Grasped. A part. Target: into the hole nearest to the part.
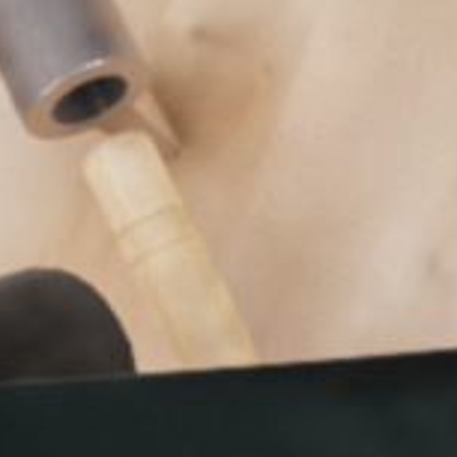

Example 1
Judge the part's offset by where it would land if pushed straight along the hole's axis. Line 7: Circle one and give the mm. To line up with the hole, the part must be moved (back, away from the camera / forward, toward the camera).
Forward, toward the camera, 12.7 mm
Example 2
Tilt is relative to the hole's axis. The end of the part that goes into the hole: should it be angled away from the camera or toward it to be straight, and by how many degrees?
Away from the camera, 11°
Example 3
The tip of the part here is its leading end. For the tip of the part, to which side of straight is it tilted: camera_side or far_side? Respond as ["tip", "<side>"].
["tip", "camera_side"]
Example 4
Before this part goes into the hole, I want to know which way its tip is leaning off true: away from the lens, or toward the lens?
Toward the lens
